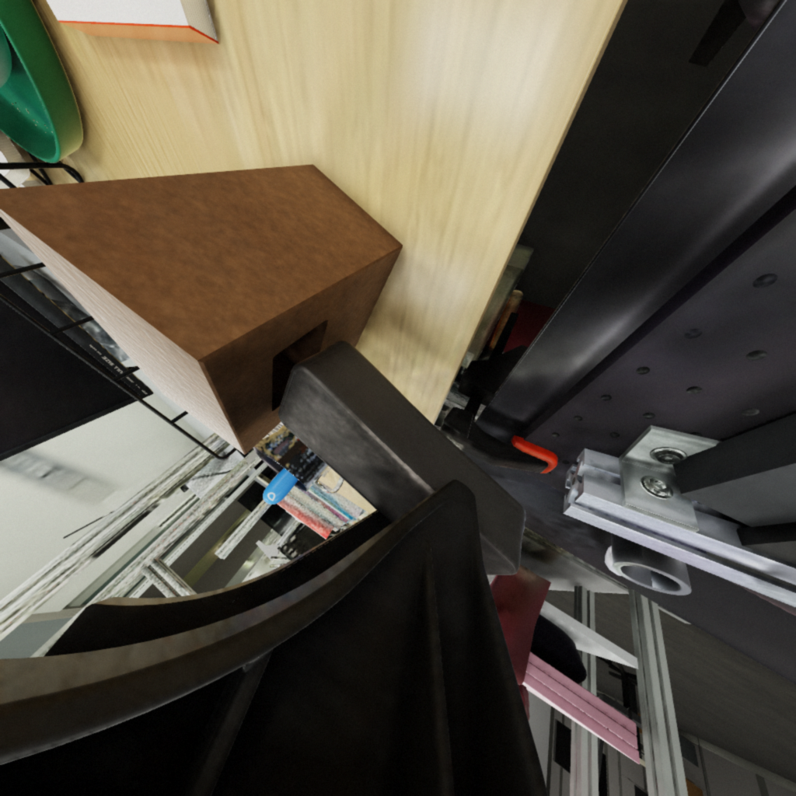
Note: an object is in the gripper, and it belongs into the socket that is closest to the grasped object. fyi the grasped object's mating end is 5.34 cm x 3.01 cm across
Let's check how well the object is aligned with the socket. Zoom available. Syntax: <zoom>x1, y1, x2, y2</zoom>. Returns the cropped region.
<zoom>210, 220, 620, 630</zoom>
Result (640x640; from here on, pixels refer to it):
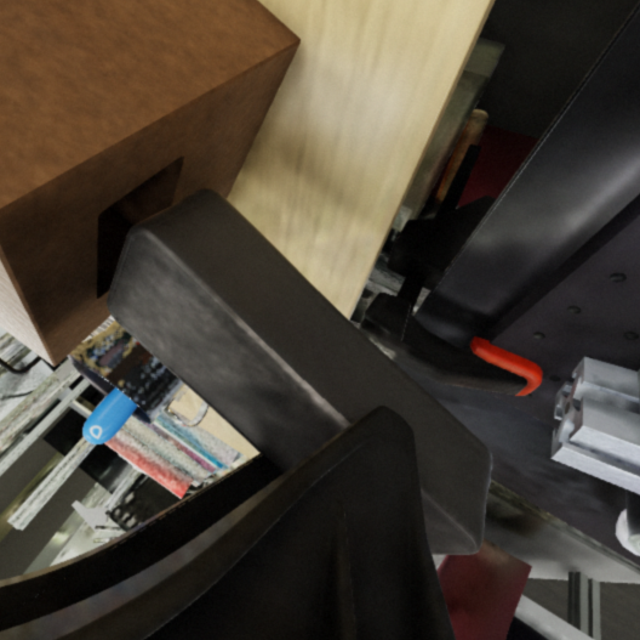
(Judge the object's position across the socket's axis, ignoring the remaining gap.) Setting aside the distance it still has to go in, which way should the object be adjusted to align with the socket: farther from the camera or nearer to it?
Nearer
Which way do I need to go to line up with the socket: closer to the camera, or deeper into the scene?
Closer to the camera.
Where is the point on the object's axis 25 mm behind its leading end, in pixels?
(204, 299)
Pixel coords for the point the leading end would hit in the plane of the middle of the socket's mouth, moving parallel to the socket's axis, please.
(138, 238)
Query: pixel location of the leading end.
(148, 246)
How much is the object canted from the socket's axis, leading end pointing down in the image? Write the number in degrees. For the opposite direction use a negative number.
-4.6
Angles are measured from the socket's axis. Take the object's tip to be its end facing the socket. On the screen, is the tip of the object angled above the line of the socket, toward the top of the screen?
Yes
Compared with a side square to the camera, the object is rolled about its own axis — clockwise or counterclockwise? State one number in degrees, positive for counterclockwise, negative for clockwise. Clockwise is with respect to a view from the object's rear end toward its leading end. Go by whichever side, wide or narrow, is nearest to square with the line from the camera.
-34.1
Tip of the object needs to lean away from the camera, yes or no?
No
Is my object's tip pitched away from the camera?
Yes.
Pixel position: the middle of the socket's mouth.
(136, 236)
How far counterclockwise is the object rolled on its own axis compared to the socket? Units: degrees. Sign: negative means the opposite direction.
-9.6
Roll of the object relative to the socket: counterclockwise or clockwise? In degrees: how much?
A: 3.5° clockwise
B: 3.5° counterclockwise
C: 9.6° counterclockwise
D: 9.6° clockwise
D
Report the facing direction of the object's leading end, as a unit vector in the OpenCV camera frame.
[-0.72, -0.69, -0.02]
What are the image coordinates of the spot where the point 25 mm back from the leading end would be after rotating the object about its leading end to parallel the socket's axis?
(209, 294)
